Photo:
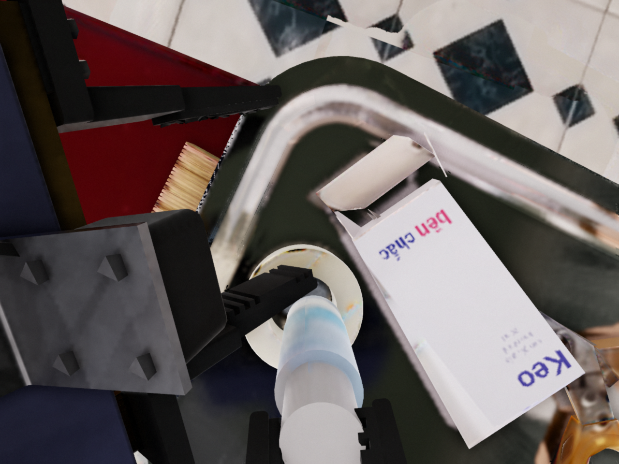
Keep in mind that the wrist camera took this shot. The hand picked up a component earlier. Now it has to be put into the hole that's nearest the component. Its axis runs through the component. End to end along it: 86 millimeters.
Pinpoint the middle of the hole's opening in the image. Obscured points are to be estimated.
(302,311)
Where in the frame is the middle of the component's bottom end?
(314,322)
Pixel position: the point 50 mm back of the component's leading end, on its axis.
(317,373)
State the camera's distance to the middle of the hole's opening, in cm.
17.7 cm
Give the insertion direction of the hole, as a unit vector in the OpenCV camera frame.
[-0.07, -0.05, 1.00]
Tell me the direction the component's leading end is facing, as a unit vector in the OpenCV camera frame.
[-0.01, -0.07, 1.00]
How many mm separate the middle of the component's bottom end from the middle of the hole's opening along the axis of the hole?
Unclear from nearly end-on: probably 0 to 7 mm. A look from the side would settle it.
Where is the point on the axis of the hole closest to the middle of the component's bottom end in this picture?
(302,312)
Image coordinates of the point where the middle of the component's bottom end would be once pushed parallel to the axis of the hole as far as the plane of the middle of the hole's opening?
(313,321)
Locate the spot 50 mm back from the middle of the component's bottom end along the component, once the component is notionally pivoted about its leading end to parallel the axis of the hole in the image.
(329,369)
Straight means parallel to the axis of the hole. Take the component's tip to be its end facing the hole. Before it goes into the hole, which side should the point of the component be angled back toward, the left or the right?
It should be angled back toward the left.
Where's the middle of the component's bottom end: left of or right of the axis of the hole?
right
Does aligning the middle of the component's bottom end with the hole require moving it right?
no
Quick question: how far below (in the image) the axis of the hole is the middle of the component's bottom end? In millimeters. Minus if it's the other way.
4
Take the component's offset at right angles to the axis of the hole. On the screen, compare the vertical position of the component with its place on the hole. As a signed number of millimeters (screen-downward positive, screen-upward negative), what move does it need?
-4 mm
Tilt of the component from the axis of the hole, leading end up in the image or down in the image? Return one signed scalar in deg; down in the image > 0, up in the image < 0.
-1
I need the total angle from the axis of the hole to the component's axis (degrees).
4°
